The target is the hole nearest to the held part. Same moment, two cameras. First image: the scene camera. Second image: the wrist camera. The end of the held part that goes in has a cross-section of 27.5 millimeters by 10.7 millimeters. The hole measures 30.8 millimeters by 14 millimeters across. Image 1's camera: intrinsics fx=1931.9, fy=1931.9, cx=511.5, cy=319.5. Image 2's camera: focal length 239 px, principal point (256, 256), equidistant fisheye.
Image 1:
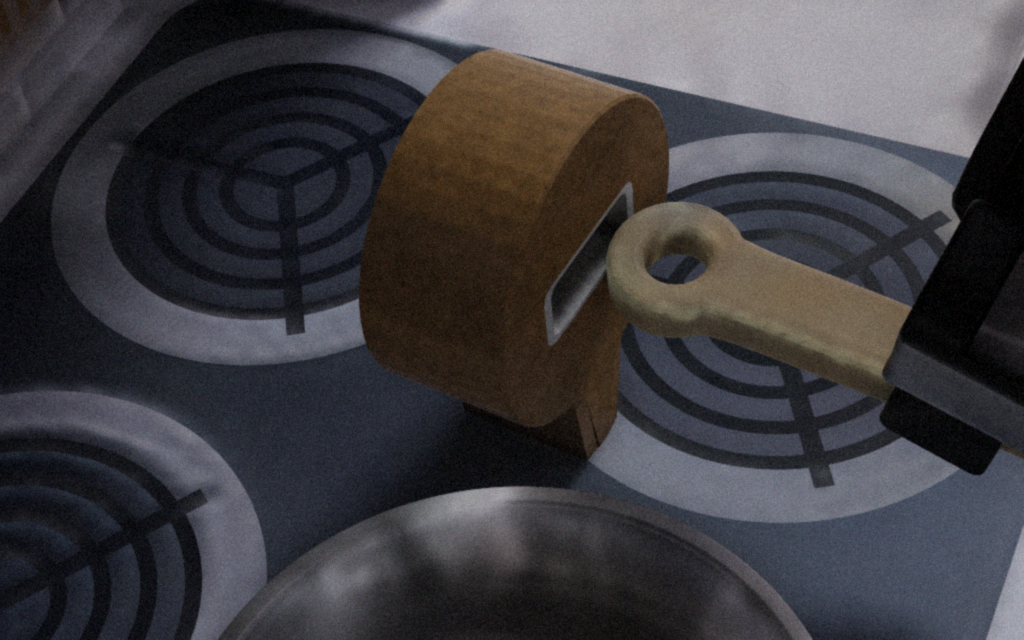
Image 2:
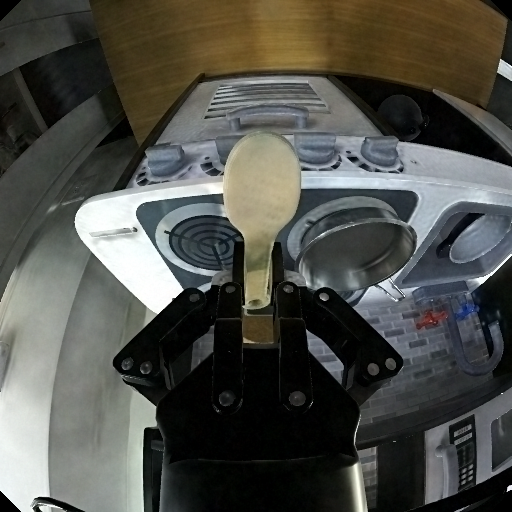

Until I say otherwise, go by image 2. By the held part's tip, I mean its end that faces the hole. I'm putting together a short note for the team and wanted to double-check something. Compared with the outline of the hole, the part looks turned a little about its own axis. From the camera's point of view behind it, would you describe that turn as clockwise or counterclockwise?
Counterclockwise
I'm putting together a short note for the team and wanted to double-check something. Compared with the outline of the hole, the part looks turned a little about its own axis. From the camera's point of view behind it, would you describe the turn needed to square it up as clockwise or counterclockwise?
Clockwise
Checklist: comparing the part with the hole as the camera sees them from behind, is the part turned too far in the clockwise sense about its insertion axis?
No
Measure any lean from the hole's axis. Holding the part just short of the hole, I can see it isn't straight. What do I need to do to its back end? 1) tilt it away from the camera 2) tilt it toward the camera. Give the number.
2
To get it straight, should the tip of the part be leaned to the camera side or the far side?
Lean it 4° to the far side.
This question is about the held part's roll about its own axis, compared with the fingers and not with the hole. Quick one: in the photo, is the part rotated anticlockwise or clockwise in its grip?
It's rotated anticlockwise in its grip.
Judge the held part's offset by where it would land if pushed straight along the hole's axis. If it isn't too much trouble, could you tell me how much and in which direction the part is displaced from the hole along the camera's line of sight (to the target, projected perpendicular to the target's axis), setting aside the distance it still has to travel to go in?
1.3 mm away from the camera
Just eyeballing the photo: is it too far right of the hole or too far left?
It's too far left.
